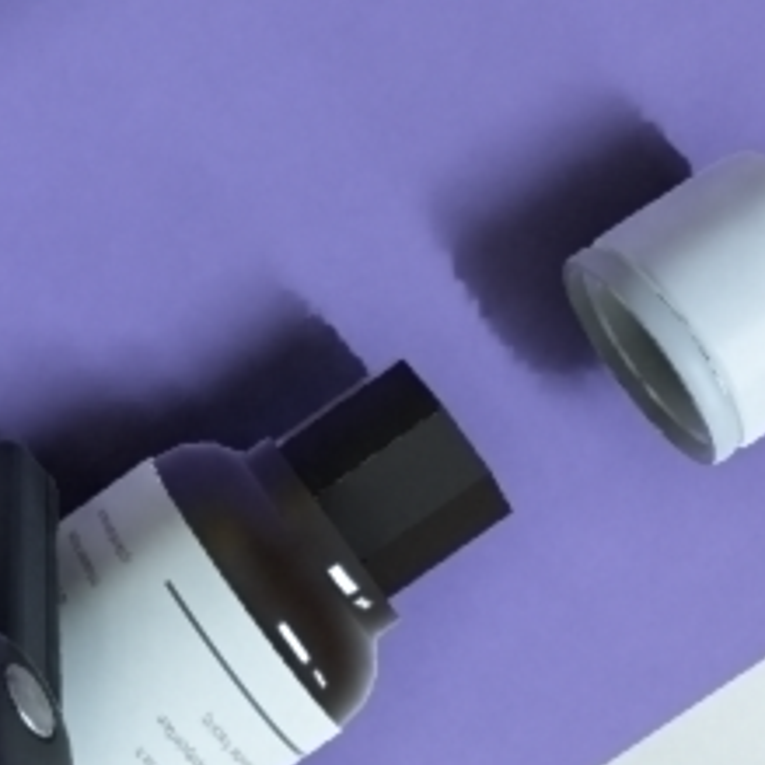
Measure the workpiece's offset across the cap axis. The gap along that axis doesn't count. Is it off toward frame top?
Yes
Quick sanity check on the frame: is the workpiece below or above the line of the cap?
Above
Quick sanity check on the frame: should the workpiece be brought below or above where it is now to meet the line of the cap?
Below
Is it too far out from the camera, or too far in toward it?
Too far in toward the camera, 2.9 mm.
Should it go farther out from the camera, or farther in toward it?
Farther out from the camera, 2.9 mm.
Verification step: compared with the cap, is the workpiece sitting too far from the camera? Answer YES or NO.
NO
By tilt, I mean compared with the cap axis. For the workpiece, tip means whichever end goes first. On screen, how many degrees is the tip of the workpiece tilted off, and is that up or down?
2°, up
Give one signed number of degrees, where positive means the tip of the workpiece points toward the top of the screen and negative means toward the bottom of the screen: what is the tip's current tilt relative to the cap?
2
